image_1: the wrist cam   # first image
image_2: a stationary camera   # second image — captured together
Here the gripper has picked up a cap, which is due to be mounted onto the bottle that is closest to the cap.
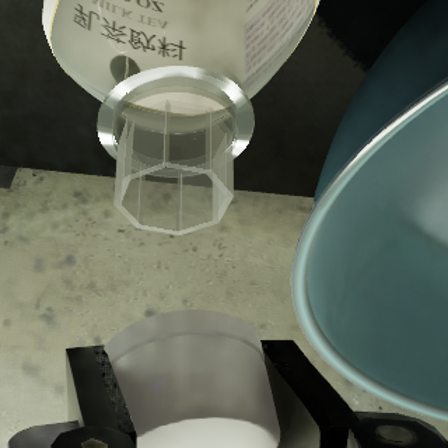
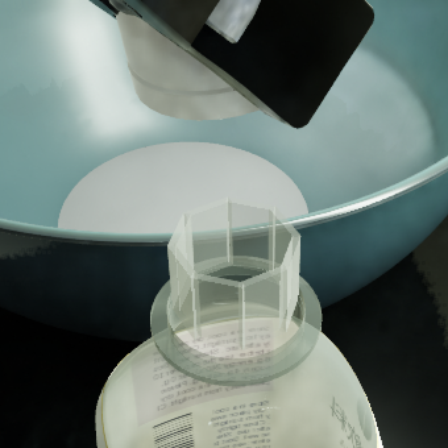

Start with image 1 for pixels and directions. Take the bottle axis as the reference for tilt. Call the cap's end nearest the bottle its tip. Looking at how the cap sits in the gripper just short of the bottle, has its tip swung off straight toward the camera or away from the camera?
Its tip has swung 5.0° away from the camera.

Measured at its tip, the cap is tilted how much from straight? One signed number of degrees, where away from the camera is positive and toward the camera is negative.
+5.0°

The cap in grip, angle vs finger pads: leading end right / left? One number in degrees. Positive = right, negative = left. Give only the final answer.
0.2
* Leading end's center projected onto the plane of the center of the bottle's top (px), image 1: (182, 202)
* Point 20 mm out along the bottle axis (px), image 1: (169, 283)
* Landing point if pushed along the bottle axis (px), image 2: (228, 233)
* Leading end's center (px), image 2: (225, 68)

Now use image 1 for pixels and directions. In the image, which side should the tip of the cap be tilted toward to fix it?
Right
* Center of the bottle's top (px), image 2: (234, 240)
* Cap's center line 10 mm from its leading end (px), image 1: (187, 404)
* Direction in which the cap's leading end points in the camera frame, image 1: [-0.02, -0.78, 0.62]
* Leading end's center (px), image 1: (179, 356)

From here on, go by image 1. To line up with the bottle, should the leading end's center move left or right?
Left
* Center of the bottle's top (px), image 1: (172, 200)
